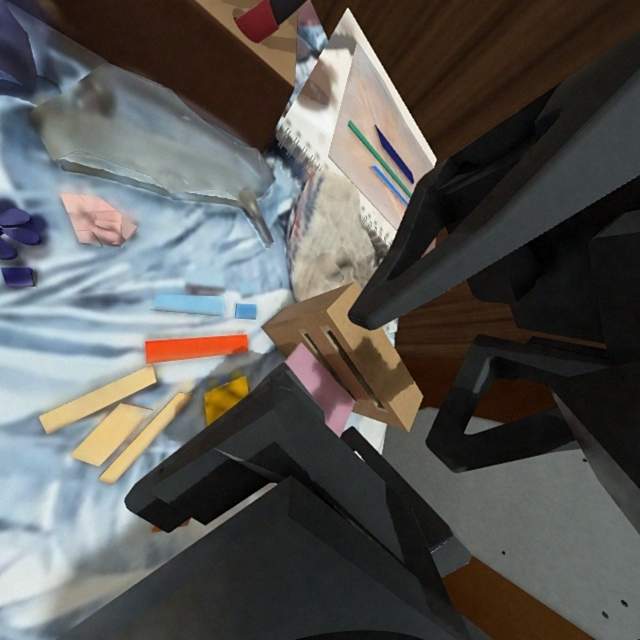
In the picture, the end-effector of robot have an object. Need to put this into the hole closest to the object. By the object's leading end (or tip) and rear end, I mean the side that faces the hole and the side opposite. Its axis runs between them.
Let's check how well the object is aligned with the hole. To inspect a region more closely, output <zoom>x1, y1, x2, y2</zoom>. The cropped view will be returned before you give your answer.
<zoom>260, 290, 410, 440</zoom>
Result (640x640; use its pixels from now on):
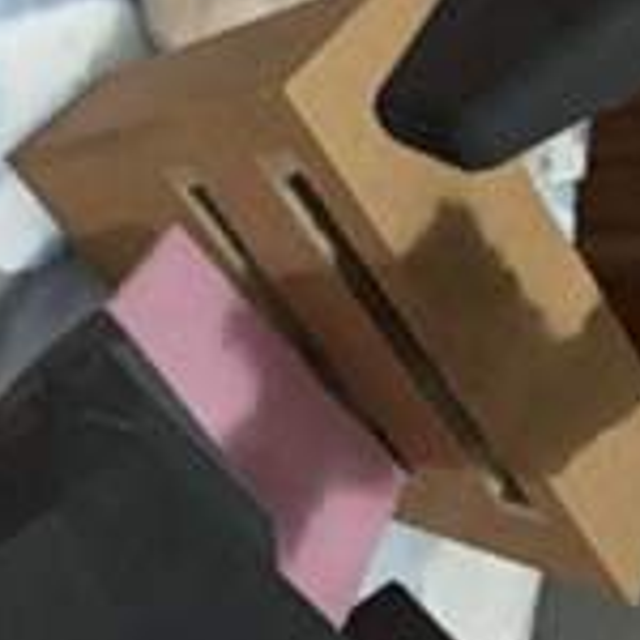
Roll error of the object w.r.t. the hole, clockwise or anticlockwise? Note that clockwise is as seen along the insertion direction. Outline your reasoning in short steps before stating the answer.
Across its leading end, its midline runs from [171, 226] to [400, 471]
Matched to the hole, that would run from [182, 223] to [388, 470]
So it's rolled about 6° anticlockwise
=> anticlockwise
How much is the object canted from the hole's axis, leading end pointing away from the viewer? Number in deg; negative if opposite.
5
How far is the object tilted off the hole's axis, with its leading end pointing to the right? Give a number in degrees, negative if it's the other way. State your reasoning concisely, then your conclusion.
Leading end at [292, 355]
20 mm back along its center line: [239, 446]
If it were straight, that would be at [226, 440]
The difference has a component of 12.9 px to the right
At about 5.9 px/mm, that's 12.9 / 5.9 = 2.2 mm
Its rear end leans asin(2.2 / 20) = 6° that way, so its leading end points to the left
=> -6
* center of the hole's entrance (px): [302, 338]
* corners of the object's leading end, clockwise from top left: [166, 227], [177, 224], [407, 471], [394, 471]
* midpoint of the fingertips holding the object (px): [231, 478]
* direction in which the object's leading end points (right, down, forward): [0.48, -0.62, 0.61]
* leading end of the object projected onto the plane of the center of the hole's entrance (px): [301, 342]
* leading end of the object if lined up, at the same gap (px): [292, 351]
